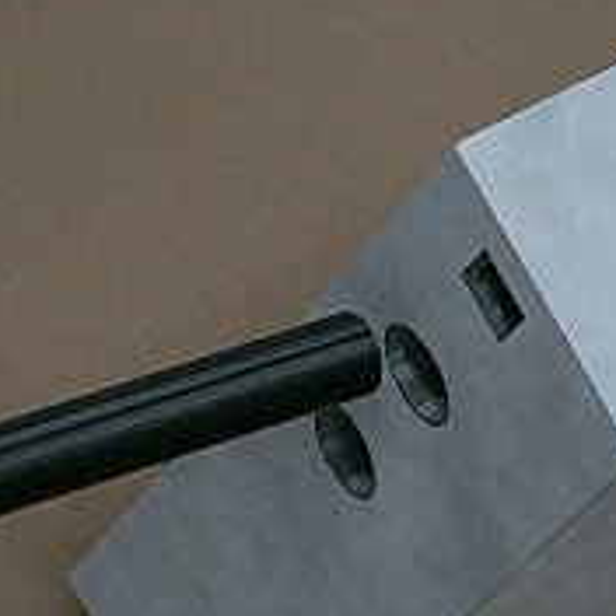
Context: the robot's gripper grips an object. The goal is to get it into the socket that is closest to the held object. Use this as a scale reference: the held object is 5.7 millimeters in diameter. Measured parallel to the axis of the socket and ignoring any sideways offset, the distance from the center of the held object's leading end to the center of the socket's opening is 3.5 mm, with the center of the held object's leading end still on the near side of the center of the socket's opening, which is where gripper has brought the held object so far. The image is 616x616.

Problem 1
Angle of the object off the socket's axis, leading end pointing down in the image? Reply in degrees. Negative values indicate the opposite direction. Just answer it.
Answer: 7
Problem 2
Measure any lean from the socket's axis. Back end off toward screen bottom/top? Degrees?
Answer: Toward screen top, 7°
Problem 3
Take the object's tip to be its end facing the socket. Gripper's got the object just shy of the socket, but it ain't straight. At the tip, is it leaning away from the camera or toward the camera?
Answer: Away
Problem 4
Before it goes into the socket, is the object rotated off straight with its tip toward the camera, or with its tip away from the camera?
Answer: It's rotated with its tip away from the camera.
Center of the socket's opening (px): (416, 375)
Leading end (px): (355, 353)
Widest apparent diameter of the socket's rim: 103 px
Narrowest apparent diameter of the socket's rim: 41 px
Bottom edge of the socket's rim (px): (439, 421)
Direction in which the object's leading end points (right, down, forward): [0.80, -0.24, 0.55]
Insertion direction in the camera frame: [0.83, -0.40, 0.39]
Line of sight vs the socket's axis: 66°
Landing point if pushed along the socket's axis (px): (398, 332)
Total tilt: 13°
